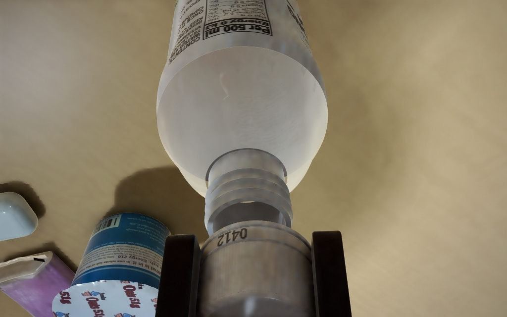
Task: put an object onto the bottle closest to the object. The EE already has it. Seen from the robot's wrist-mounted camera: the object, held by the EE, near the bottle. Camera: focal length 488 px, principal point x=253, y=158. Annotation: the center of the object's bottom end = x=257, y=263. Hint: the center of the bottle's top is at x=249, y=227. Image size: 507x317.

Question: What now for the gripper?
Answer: Swing the object's tail end 4 deg to the right and 5 deg further from the camera, pivoting on its leading end. Move the object 0.001 m to the left. Then slide it straight on.

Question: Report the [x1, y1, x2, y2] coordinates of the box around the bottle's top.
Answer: [207, 197, 291, 254]

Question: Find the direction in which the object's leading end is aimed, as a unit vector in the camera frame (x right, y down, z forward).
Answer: [0.02, -0.57, 0.82]

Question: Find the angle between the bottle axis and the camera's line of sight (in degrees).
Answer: 48 deg

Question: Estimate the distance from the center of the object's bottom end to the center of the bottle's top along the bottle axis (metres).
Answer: 0.013 m

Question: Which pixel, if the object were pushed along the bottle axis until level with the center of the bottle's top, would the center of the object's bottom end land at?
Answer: x=254, y=227
